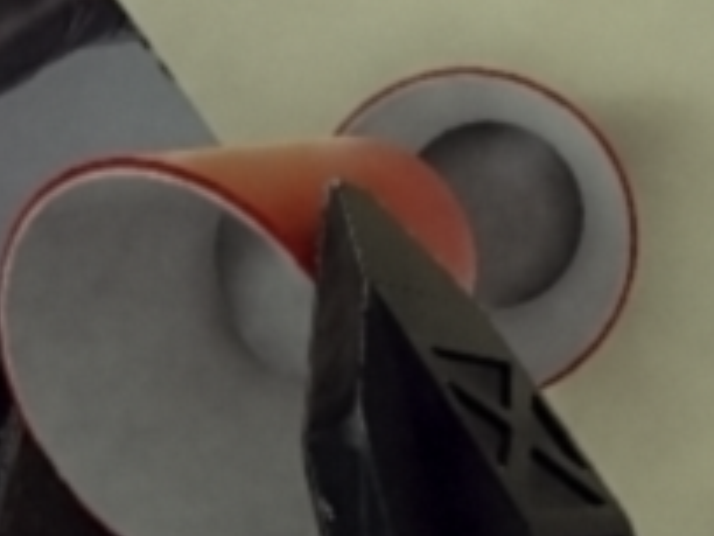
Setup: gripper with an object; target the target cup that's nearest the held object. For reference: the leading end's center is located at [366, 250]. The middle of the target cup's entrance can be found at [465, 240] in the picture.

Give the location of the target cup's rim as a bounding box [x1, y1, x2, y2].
[310, 79, 626, 395]
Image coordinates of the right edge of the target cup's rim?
[627, 245]
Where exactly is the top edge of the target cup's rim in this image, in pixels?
[467, 77]
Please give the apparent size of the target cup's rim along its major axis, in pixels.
320 px
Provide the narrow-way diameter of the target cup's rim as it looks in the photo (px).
312 px
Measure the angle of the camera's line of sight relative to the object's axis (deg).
33 degrees
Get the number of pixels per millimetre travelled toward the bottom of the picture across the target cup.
6.3
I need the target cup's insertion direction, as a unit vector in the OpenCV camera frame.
[0.24, -0.13, 0.96]
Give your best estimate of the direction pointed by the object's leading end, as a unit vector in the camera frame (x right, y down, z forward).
[0.47, -0.31, 0.83]
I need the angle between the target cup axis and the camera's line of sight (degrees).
10 degrees
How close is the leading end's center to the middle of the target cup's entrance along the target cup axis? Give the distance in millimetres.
Unclear from nearly end-on: probably 0 to 16 mm. A side view would help.
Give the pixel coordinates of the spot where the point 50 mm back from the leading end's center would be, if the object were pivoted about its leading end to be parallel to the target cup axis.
[261, 316]
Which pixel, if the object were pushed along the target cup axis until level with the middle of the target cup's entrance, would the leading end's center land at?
[379, 241]
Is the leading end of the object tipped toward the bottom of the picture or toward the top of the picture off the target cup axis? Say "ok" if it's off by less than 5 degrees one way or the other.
Up
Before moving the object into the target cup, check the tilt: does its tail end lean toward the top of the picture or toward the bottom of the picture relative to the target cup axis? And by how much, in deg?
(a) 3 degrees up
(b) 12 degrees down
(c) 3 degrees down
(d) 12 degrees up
b
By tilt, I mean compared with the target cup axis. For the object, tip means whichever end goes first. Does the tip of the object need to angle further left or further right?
Further left
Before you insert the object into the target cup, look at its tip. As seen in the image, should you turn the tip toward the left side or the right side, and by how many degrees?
The left side, 14 degrees
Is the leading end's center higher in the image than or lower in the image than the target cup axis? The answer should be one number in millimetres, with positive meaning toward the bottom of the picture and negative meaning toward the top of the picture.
0.6
